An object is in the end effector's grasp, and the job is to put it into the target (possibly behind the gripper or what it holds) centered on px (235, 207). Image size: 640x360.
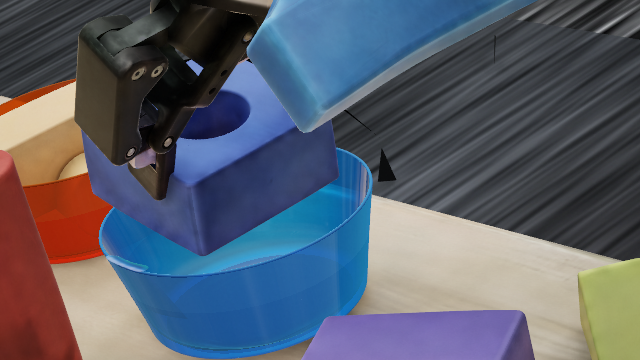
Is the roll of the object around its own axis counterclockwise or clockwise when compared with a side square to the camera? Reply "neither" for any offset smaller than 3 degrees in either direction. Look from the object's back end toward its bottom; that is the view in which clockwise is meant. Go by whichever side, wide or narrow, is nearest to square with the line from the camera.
counterclockwise
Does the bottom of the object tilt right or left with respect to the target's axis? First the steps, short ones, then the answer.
Bottom at (215, 186)
30 mm back along its center line: (205, 127)
If it were straight, that would be at (198, 123)
The difference has a component of 5.2 px right
At about 2.4 px/mm, that's 5.2 / 2.4 = 2.2 mm
Its back end leans asin(2.2 / 30) = 4° that way, so its bottom points left
Final answer: left
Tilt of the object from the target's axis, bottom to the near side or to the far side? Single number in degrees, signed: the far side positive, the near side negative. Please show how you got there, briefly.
Bottom at (215, 186)
30 mm back along its center line: (205, 127)
If it were straight, that would be at (198, 123)
The difference has a component of 4.3 px to the near side
At about 0.95 px/mm, that's 4.3 / 0.95 = 4.5 mm
Its back end leans asin(4.5 / 30) = 9° that way, so its bottom points to the far side
Final answer: 9
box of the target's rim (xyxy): [104, 143, 368, 276]
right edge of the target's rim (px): (368, 172)
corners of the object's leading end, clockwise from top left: (89, 193), (229, 116), (343, 179), (200, 262)
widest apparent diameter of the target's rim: 272 px
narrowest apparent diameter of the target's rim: 117 px
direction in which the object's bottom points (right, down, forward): [0.12, 0.82, 0.55]
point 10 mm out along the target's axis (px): (230, 186)
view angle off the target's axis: 65 degrees
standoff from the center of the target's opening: 11.6 mm
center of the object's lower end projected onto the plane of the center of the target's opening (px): (221, 210)
